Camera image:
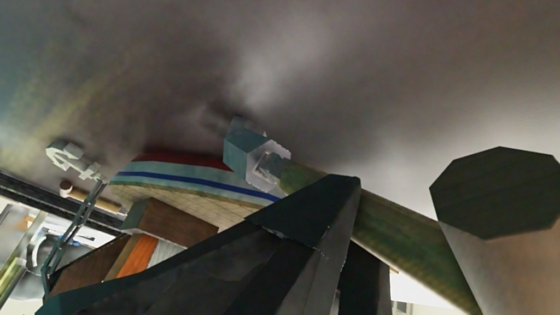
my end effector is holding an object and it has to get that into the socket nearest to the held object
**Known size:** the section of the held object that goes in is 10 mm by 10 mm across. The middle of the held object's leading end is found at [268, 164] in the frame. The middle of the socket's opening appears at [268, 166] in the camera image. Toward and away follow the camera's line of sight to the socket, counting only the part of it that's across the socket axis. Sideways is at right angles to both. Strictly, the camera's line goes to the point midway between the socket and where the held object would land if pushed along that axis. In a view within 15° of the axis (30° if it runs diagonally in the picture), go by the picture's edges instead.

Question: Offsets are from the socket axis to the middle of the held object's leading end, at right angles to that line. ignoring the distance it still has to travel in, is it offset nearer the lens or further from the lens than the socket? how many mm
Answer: nearer the lens, 2.5 mm

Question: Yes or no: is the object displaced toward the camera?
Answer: Yes

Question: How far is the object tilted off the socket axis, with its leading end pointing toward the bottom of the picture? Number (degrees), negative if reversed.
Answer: 1

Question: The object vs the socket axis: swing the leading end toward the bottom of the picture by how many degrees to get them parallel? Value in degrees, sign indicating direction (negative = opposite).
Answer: -1

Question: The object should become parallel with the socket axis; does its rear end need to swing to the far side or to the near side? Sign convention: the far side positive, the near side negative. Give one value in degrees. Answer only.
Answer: -1

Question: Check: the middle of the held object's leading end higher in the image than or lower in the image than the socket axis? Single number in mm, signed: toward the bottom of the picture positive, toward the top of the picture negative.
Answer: -0.6

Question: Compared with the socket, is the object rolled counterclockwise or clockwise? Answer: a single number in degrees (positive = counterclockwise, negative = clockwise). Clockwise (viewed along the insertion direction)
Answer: -18
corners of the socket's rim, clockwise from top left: [266, 151], [283, 162], [271, 181], [254, 171]
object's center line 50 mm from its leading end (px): [330, 198]
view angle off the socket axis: 28°
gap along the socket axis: 2.9 mm
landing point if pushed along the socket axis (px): [265, 163]
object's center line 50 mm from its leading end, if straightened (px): [327, 201]
